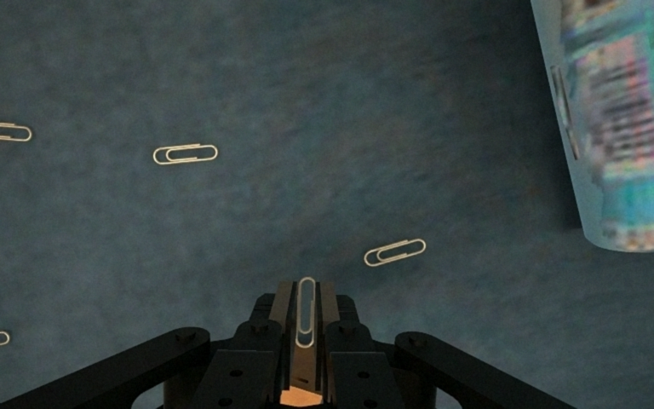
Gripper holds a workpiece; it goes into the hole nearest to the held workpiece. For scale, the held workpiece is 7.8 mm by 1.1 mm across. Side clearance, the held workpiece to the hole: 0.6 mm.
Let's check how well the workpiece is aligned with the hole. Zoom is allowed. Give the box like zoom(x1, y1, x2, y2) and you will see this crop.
zoom(230, 239, 400, 409)
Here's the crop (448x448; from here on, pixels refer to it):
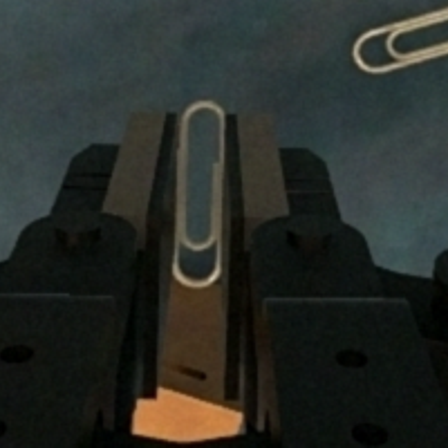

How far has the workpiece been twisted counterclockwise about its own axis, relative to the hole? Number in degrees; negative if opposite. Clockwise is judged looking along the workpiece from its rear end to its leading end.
4

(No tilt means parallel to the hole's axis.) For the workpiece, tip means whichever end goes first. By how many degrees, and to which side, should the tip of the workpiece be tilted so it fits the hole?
16° to the left

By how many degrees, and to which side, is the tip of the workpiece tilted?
16° to the right

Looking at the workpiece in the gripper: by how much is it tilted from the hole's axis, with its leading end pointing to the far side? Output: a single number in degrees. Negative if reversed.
3

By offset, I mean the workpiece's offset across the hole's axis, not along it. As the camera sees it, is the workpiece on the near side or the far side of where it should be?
the near side

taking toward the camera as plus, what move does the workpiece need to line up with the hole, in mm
-5.3 mm

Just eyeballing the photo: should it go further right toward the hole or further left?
It should go further right.

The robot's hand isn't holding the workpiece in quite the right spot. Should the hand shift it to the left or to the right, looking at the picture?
It should shift it to the right.

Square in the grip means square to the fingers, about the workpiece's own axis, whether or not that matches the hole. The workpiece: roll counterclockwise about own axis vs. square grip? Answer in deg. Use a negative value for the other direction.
0
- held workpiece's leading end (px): (196, 287)
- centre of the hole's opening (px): (179, 368)
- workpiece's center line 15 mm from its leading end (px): (199, 191)
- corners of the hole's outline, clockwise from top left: (152, 356), (207, 373), (206, 381), (150, 363)
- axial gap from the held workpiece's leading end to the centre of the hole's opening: 16.1 mm
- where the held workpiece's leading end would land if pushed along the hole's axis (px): (163, 383)
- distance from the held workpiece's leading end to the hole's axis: 5.5 mm
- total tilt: 16°
